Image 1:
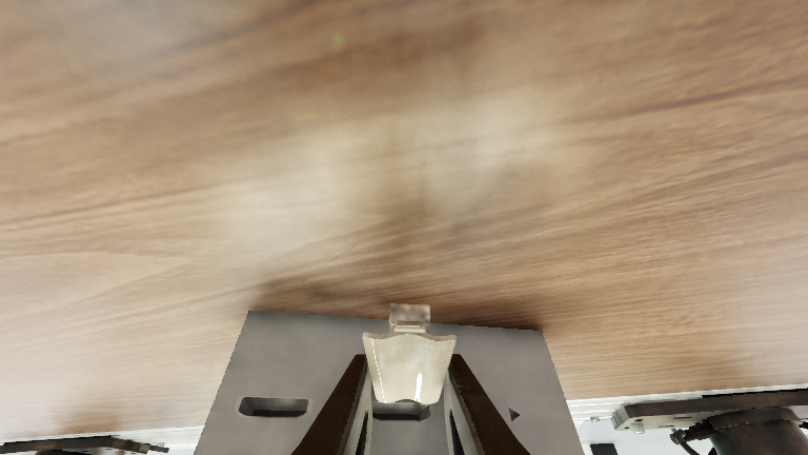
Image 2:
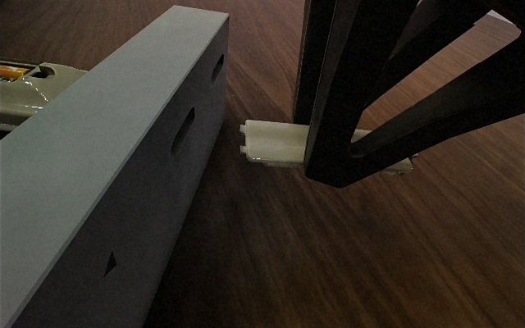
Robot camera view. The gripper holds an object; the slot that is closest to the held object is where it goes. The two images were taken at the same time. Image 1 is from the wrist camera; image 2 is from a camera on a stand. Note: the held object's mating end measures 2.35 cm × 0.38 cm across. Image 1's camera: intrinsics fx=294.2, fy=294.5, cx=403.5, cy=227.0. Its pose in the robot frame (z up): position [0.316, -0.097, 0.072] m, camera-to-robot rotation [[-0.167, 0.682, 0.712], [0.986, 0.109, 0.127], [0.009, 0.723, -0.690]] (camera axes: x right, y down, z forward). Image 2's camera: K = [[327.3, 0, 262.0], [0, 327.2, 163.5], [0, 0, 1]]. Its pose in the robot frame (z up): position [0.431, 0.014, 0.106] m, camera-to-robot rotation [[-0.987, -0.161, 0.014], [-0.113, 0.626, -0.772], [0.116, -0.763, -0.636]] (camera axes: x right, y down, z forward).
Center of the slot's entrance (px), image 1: (399, 411)
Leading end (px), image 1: (407, 399)
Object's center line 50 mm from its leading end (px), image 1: (409, 343)
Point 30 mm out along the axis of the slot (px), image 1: (413, 391)
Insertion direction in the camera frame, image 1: [-0.17, 0.68, 0.71]
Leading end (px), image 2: (240, 139)
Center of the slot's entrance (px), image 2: (183, 130)
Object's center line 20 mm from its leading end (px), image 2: (298, 143)
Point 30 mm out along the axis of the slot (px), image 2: (272, 144)
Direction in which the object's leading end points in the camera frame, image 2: [-0.99, -0.07, -0.13]
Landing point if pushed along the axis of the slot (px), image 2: (184, 130)
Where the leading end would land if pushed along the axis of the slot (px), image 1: (399, 411)
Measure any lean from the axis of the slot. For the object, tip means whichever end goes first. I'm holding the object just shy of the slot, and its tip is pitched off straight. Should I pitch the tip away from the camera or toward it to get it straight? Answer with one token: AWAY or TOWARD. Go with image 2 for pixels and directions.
AWAY
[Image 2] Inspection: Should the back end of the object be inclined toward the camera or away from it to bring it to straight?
The back end should be inclined 8° toward the camera.
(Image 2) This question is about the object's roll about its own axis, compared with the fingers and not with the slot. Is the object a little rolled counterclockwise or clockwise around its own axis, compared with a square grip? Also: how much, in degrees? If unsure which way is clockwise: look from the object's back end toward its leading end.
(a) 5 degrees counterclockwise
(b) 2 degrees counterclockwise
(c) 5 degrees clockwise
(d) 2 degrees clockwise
d
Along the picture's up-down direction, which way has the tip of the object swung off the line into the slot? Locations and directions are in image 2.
Downward
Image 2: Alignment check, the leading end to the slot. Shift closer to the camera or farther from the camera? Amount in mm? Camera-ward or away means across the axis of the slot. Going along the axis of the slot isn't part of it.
Closer, 0.2 mm
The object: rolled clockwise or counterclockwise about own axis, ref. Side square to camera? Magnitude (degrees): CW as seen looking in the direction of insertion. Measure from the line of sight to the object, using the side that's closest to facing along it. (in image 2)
Counterclockwise, 33 degrees
